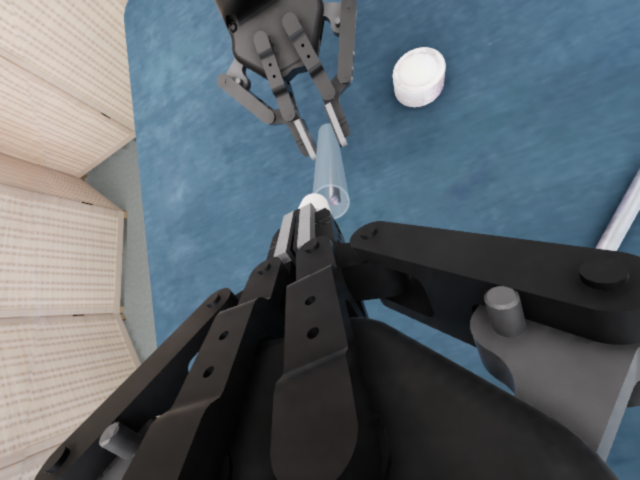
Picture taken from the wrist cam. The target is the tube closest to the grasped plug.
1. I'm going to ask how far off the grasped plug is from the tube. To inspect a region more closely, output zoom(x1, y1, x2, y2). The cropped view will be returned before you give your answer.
zoom(260, 150, 390, 280)
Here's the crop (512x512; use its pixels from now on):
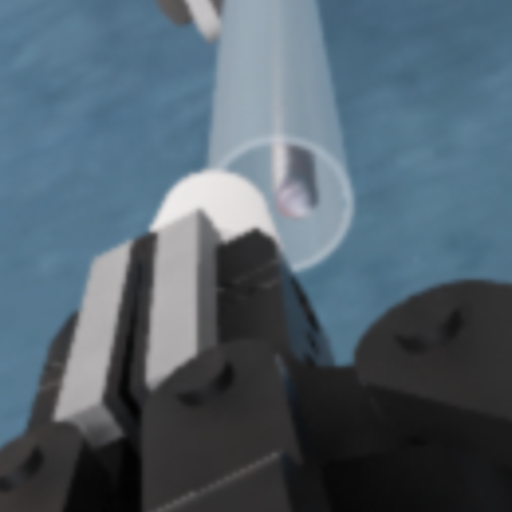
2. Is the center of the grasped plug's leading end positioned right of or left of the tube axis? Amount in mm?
9 mm left
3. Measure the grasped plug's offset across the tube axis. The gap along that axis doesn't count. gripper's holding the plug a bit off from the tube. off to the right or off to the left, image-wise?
to the left
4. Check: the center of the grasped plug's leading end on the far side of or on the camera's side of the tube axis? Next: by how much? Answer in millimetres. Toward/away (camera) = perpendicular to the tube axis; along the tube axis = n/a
1 mm to the far side
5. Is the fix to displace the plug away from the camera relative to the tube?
No
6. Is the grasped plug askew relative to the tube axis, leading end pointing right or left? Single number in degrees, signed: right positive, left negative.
0
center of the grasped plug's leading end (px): (215, 220)
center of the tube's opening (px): (278, 208)
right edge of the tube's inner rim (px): (345, 208)
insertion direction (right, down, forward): [0.01, -0.51, 0.86]
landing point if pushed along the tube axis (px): (215, 216)
